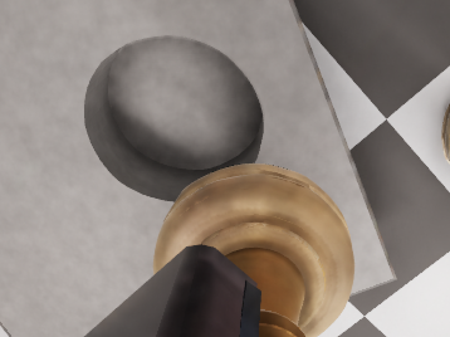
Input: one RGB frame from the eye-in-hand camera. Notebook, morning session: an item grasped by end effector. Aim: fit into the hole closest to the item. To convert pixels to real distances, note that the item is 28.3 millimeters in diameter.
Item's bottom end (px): (257, 246)
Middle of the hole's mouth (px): (176, 123)
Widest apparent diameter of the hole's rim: 184 px
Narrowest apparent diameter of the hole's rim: 163 px
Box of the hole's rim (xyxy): [84, 35, 263, 202]
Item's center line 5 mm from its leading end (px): (255, 262)
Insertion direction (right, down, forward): [-0.10, -0.43, 0.90]
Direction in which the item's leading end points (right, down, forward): [-0.09, -0.41, 0.91]
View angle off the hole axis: 20°
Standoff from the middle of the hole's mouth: 24.0 mm
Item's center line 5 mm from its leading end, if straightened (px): (256, 263)
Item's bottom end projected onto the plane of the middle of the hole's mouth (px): (259, 183)

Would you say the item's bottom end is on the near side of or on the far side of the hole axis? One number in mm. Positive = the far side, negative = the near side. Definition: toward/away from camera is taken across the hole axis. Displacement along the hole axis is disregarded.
7.6

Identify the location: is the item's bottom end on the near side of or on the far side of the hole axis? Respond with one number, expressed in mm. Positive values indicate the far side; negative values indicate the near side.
7.6
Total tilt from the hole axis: 2°
